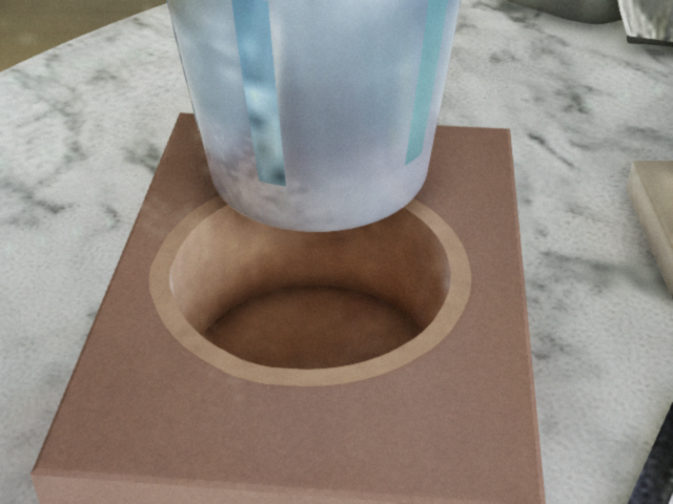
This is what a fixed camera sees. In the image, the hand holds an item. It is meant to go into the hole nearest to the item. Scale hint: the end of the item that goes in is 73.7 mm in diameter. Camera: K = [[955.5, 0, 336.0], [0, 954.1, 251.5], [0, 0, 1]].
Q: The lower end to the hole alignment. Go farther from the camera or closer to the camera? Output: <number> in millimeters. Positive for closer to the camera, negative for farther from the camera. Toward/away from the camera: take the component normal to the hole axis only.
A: +43

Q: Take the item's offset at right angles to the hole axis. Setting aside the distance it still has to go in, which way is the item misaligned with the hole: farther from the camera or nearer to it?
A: Farther

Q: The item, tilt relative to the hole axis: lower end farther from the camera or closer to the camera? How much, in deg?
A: closer, 1 degree

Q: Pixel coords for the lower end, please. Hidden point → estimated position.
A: [317, 172]

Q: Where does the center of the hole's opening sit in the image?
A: [310, 267]

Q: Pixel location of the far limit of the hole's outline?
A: [309, 185]

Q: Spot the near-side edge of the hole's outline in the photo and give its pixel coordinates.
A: [311, 370]

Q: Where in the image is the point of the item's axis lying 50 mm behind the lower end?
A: [315, 17]

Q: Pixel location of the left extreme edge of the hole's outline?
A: [169, 269]

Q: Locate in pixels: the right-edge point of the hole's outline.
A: [450, 265]

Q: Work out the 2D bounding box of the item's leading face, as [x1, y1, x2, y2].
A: [213, 118, 421, 235]

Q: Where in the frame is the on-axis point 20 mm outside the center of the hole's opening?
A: [309, 207]

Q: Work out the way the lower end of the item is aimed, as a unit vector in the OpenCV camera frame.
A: [0.00, 0.78, 0.63]

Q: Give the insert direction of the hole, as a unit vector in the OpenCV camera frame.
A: [0.00, 0.77, 0.64]

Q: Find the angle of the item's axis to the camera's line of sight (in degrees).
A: 56 degrees

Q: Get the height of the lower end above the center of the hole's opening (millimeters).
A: 1 mm

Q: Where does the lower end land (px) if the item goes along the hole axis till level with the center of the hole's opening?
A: [317, 174]

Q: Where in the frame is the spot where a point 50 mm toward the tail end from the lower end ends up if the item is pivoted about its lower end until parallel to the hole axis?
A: [315, 18]

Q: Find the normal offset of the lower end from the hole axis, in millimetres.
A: 44 mm
